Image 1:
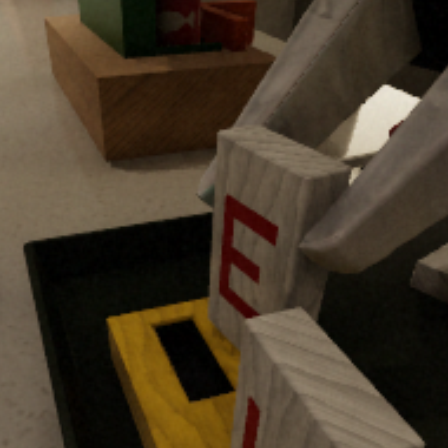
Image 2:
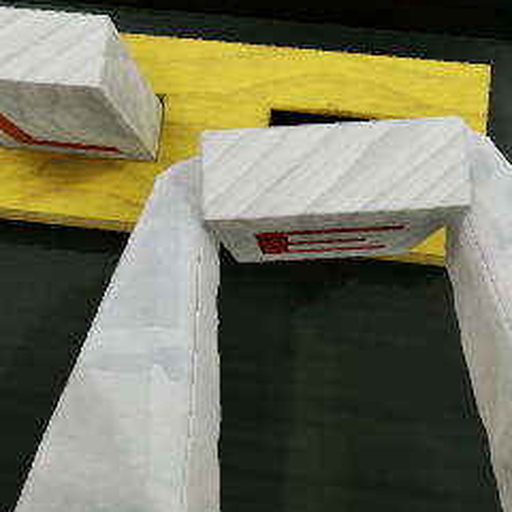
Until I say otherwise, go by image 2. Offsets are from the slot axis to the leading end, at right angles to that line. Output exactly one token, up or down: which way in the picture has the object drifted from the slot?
down

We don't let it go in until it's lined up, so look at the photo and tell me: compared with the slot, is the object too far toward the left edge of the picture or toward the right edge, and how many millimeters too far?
Toward the left edge, 7.0 mm

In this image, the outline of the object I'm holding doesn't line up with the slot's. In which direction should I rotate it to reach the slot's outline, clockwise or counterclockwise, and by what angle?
Clockwise, 9°.

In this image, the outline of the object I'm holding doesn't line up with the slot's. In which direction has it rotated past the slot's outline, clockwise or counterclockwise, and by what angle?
Counterclockwise, 9°.
